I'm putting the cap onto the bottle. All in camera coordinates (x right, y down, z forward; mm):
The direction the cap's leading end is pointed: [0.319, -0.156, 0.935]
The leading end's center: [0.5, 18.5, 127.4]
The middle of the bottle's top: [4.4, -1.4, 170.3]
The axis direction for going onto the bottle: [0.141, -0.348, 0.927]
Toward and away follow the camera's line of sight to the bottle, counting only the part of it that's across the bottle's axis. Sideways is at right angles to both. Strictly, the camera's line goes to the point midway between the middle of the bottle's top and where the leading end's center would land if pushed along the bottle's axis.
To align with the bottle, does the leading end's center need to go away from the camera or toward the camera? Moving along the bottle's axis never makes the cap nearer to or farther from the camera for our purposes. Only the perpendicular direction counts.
Toward
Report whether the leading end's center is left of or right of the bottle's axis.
Right
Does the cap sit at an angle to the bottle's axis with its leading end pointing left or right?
Right
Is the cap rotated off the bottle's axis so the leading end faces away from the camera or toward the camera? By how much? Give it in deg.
7° away
